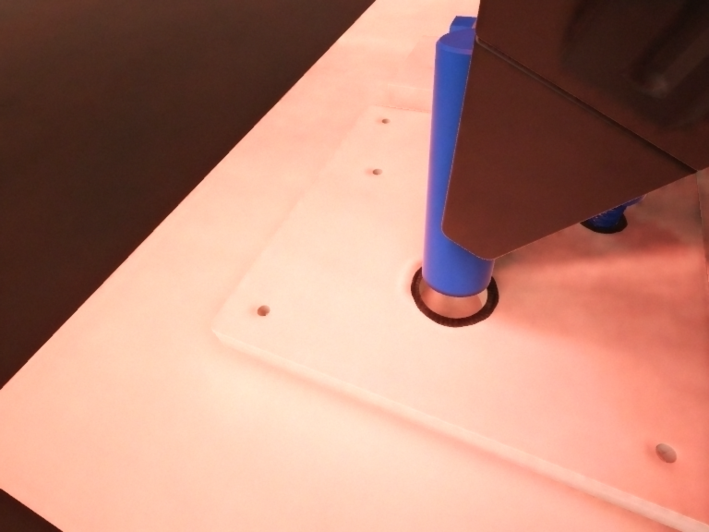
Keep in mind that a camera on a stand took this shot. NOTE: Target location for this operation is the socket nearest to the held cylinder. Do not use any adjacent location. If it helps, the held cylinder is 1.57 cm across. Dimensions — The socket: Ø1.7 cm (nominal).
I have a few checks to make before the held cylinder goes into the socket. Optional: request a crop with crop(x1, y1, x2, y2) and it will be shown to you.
crop(400, 220, 530, 350)
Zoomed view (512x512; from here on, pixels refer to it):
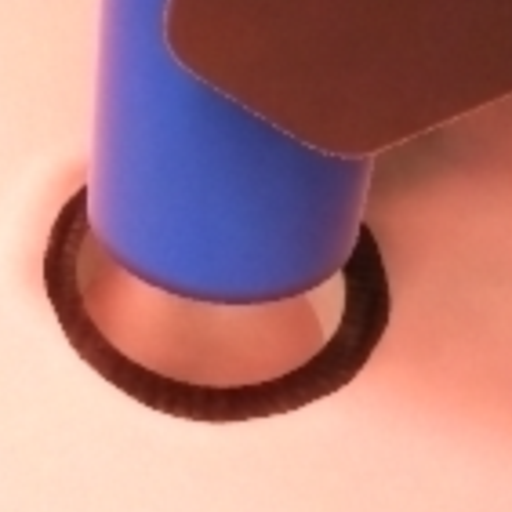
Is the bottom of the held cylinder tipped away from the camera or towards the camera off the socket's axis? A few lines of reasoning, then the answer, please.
If it were straight, the held cylinder would be seen about 37° from end-on
It's seen about 48° from end-on
Its tail end leans 48 - 37 = 11° away from the camera, so its bottom points towards the camera
So: Towards
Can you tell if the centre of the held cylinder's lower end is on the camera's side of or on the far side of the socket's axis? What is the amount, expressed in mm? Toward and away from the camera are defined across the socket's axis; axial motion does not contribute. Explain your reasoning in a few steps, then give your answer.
Bottom at (219, 216), socket at (209, 272)
Gap along the axis ≈ 8.7 mm
Pushed straight in, it lands at (204, 297)
Its miss has a component of 25.0 px towards the camera
Scale that way ≈ 12.69 px/mm
Offset = 25.0 / 12.69 = 2.0 mm
So: Camera's side, 2.0 mm
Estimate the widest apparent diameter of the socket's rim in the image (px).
272 px
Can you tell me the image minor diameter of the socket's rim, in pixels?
214 px
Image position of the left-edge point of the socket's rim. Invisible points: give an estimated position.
(78, 247)
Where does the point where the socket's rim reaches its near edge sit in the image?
(188, 384)
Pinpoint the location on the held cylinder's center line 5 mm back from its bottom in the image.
(228, 152)
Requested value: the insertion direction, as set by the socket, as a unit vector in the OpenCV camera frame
[0.09, 0.61, 0.78]
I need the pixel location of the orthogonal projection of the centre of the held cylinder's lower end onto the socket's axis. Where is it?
(225, 190)
